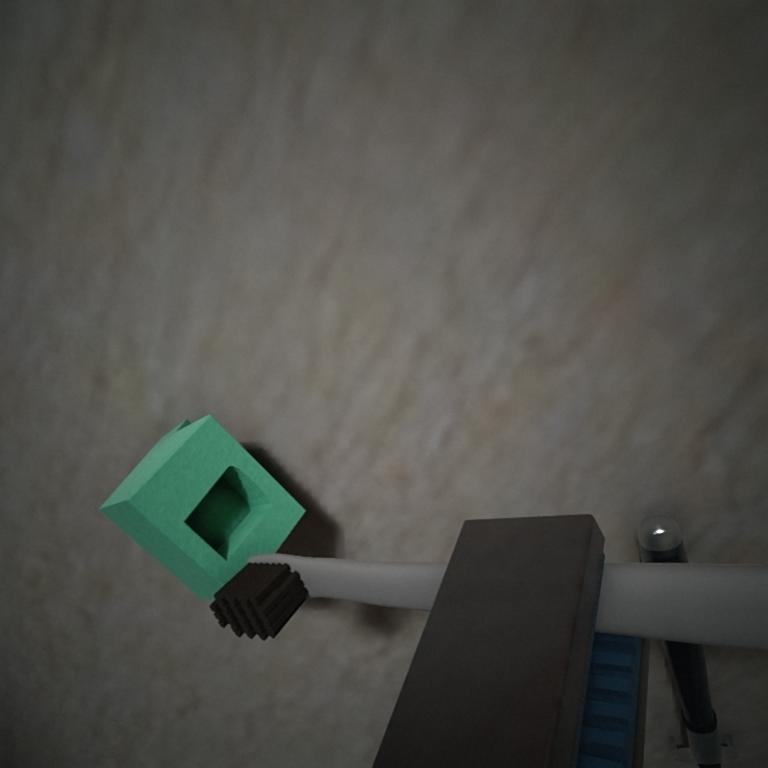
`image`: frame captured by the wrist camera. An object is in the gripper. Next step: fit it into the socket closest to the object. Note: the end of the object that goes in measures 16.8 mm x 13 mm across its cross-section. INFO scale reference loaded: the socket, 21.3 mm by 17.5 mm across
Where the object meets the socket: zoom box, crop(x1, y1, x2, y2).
crop(0, 328, 440, 768)
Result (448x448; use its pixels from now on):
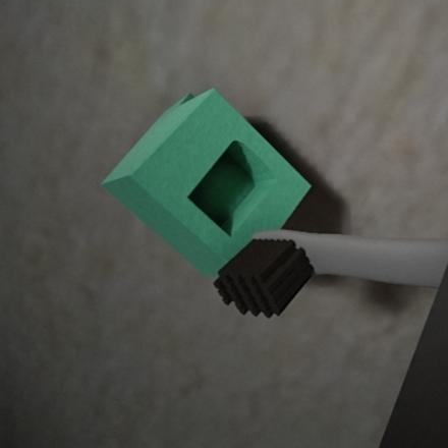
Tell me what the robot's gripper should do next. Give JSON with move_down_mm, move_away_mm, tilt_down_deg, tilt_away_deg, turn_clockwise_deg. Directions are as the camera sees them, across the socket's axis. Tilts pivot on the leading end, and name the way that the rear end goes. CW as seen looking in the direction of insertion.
{"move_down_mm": -20.8, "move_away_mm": 3.7, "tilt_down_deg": -3, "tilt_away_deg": -14, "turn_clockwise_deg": -14}
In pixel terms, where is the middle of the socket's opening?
[234, 186]
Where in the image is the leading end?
[239, 269]
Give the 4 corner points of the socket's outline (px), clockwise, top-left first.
[237, 136], [279, 178], [232, 239], [184, 195]
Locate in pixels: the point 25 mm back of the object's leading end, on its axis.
[310, 274]
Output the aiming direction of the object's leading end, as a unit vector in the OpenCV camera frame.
[-0.78, 0.17, 0.60]
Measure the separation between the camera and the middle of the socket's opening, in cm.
17.3 cm
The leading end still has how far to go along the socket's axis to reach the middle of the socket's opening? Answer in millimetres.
10.4 mm
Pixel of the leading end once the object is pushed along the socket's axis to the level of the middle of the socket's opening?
[222, 268]
